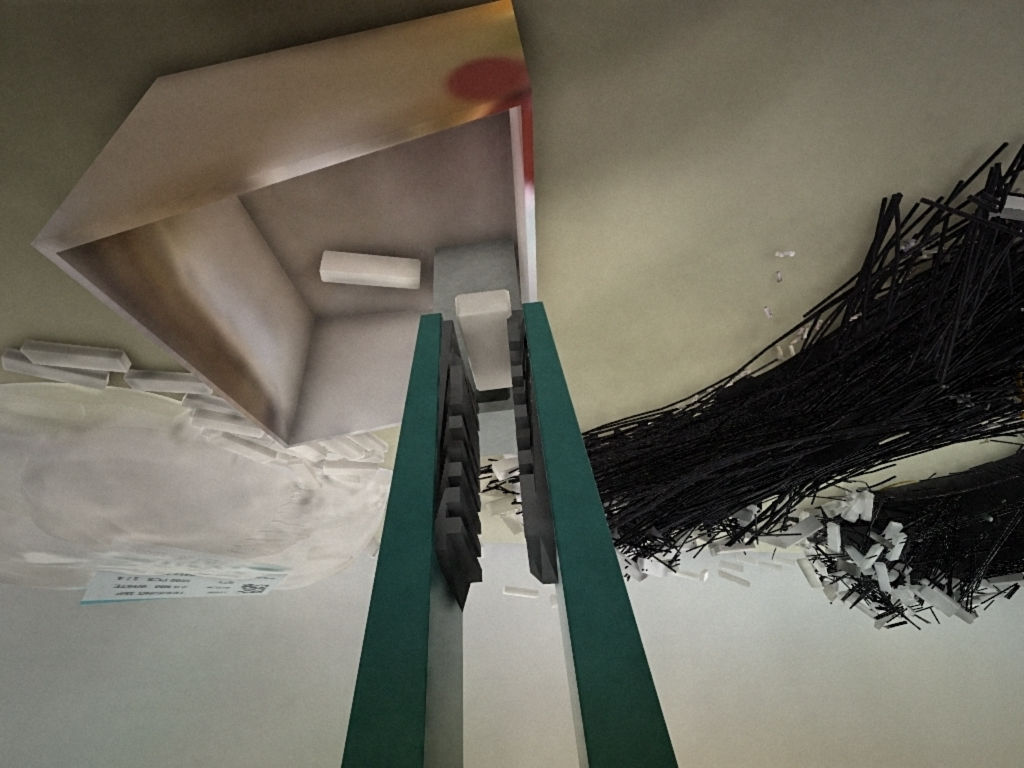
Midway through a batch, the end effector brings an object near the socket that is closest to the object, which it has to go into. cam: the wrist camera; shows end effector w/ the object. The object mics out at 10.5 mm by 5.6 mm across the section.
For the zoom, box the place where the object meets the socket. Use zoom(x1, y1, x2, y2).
zoom(400, 250, 630, 480)
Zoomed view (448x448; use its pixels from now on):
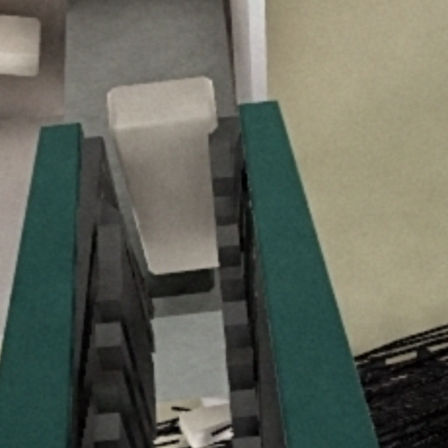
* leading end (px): (188, 253)
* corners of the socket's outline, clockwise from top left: (128, 258), (211, 248), (215, 291), (129, 301)
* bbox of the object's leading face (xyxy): [147, 230, 231, 277]
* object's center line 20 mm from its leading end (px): (173, 169)
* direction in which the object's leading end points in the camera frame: [0.05, 0.45, 0.89]
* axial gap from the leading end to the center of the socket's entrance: 7.4 mm
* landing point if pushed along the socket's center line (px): (195, 282)

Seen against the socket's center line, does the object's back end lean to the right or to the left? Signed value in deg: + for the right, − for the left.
0.7

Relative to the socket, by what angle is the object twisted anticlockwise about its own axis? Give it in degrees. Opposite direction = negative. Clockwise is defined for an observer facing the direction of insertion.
1.5

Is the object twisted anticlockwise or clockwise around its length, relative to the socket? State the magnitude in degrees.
1.5 degrees anticlockwise

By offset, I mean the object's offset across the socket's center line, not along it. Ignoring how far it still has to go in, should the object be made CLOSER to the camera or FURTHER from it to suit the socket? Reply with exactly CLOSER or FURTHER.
FURTHER

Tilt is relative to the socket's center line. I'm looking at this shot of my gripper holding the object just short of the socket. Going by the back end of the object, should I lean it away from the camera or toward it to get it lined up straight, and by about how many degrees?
Away from the camera, 5.4°

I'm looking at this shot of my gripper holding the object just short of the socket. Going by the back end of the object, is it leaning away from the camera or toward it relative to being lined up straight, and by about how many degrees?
Toward the camera, 5.4°
